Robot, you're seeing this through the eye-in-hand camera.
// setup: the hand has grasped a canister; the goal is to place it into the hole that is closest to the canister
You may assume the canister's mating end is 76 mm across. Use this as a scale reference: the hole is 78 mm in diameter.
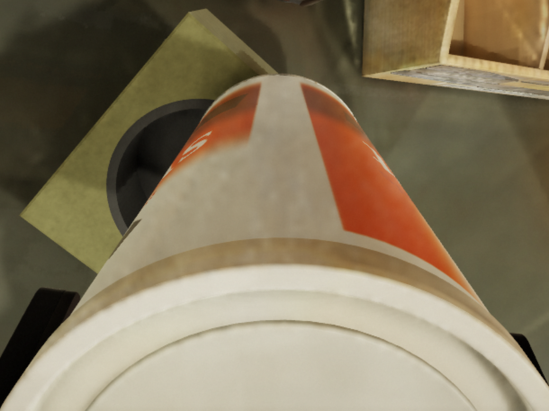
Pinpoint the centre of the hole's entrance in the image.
[202, 193]

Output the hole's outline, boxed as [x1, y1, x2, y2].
[116, 108, 288, 270]

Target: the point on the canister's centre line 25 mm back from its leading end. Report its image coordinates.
[278, 176]

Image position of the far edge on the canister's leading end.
[262, 238]

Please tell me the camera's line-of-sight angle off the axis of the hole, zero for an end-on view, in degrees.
21.6

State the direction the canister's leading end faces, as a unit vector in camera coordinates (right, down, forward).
[0.00, -0.26, 0.97]

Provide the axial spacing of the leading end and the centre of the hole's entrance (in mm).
3

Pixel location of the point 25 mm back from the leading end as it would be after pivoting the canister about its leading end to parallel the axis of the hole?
[279, 177]

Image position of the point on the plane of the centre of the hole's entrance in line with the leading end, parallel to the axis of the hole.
[278, 158]

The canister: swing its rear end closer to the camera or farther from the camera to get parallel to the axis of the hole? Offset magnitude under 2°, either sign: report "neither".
neither

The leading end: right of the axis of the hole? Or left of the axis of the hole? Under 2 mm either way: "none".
right

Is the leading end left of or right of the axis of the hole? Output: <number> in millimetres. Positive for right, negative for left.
31

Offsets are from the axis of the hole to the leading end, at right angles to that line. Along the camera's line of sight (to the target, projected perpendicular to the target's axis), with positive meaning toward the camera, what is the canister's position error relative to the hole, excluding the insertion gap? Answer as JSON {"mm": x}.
{"mm": 23}

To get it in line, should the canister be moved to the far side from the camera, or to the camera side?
To the far side from the camera, 23 mm.
